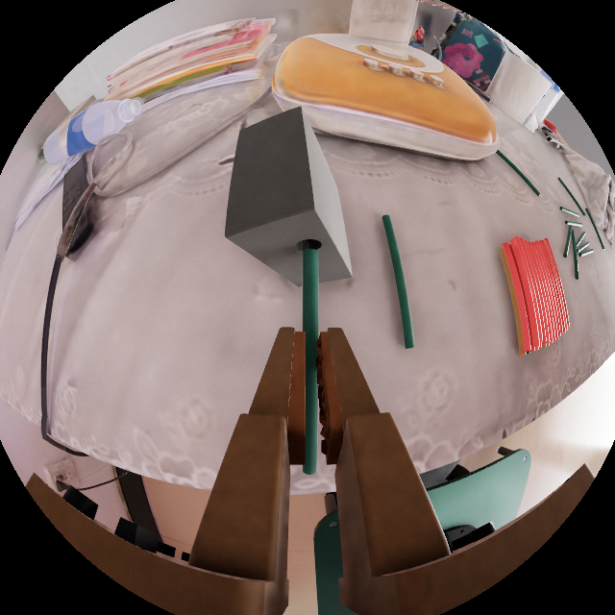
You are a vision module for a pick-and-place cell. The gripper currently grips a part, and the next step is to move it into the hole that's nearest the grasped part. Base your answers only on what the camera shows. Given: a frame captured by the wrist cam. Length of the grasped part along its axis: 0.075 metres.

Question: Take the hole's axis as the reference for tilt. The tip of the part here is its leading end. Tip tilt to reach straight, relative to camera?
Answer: 8° away from the camera.
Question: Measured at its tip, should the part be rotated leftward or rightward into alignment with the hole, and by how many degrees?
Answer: Leftward, 5°
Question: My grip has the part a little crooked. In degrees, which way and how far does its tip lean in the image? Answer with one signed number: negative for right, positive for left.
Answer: -5°
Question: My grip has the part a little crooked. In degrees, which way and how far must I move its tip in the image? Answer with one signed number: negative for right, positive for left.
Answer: 5°
